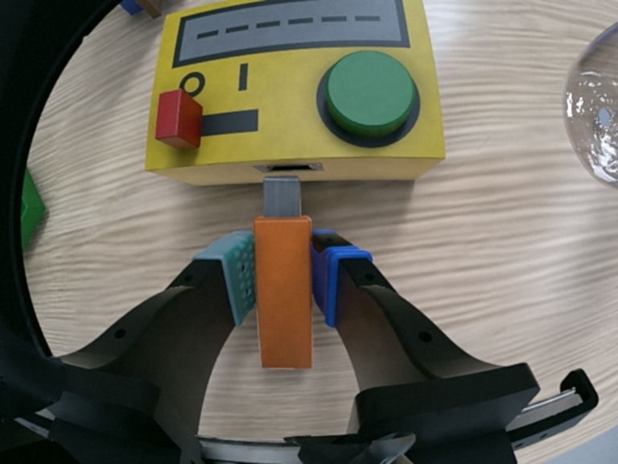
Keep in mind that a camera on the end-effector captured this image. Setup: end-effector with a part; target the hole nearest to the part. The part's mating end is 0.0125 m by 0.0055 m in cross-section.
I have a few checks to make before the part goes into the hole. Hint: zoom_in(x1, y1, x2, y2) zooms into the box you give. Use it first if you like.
zoom_in(170, 150, 380, 360)
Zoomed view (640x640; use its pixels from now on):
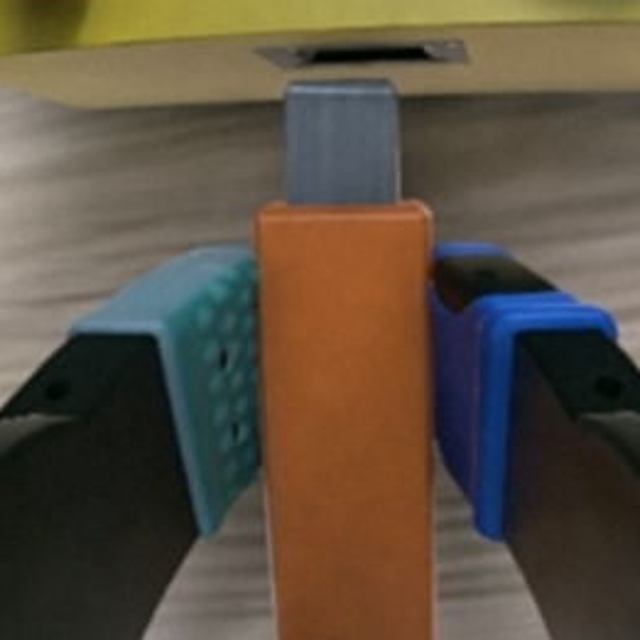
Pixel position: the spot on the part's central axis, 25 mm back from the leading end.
[345, 298]
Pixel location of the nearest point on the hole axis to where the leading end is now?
[365, 85]
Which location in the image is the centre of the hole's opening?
[365, 55]
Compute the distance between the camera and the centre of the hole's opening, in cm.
11.3 cm
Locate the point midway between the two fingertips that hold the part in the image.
[353, 285]
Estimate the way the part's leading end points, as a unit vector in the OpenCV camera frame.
[-0.01, -0.99, -0.14]
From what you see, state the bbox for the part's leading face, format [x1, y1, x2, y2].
[282, 78, 397, 82]
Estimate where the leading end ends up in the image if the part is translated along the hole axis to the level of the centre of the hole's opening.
[341, 49]
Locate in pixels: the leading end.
[341, 80]
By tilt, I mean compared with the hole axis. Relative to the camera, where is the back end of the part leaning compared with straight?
Away from the camera
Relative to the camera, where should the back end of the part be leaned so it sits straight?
Toward the camera
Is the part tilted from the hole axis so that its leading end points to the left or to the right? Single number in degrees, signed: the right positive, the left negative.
-1
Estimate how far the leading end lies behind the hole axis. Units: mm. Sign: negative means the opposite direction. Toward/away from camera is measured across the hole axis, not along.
-4
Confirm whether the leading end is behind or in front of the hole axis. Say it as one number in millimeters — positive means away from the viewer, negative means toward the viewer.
-4
